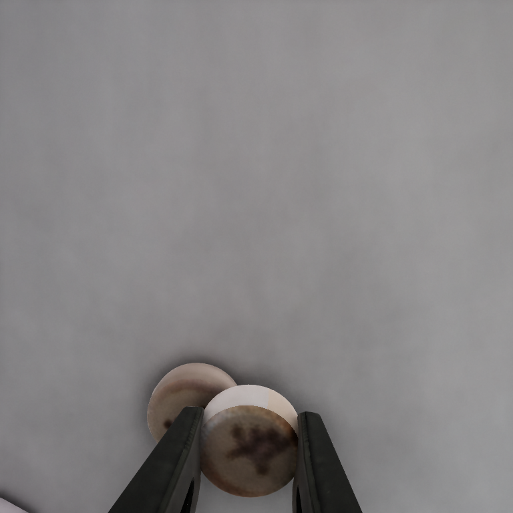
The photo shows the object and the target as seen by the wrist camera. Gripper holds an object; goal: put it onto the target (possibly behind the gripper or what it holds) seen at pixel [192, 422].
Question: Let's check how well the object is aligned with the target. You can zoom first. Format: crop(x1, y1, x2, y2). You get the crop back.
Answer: crop(20, 193, 340, 513)
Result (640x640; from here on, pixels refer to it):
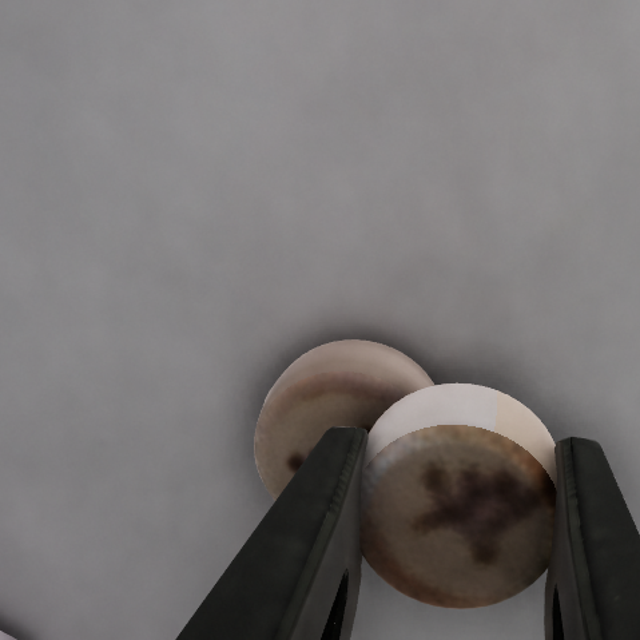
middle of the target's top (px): [345, 458]
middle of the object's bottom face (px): [461, 468]
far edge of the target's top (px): [330, 539]
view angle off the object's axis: 36°
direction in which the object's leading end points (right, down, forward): [0.04, -0.20, 0.98]
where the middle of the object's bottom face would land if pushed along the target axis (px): [462, 454]

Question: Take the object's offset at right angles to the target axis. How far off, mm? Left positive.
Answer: -15.4 mm

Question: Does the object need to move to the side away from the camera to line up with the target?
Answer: Yes

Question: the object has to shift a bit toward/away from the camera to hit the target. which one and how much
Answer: away, 4.1 mm

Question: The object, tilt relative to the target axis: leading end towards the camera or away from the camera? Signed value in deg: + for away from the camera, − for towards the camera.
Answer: -1
